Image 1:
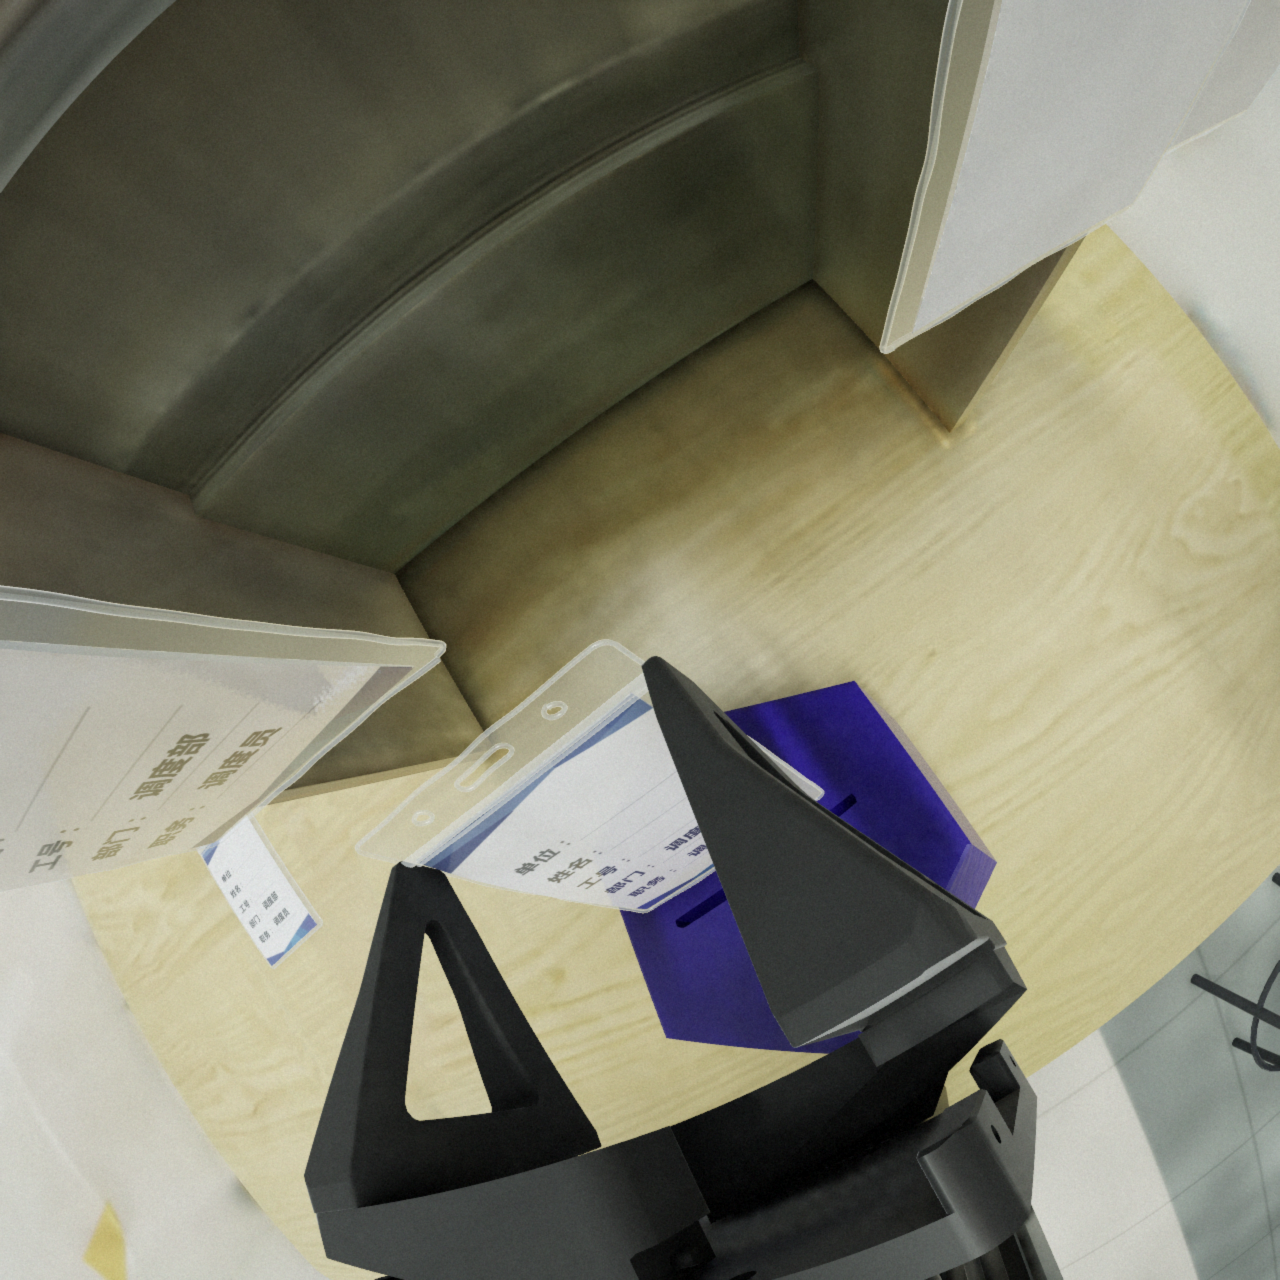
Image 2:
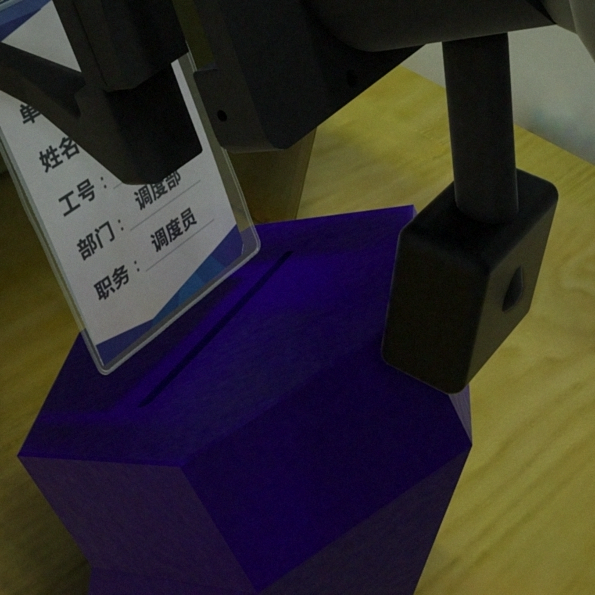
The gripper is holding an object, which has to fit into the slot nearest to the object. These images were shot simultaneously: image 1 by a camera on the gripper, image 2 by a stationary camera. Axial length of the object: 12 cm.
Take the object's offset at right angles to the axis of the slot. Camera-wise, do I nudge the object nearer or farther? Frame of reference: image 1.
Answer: nearer

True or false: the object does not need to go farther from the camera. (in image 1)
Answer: True

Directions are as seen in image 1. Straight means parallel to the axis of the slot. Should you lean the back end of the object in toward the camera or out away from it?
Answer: away
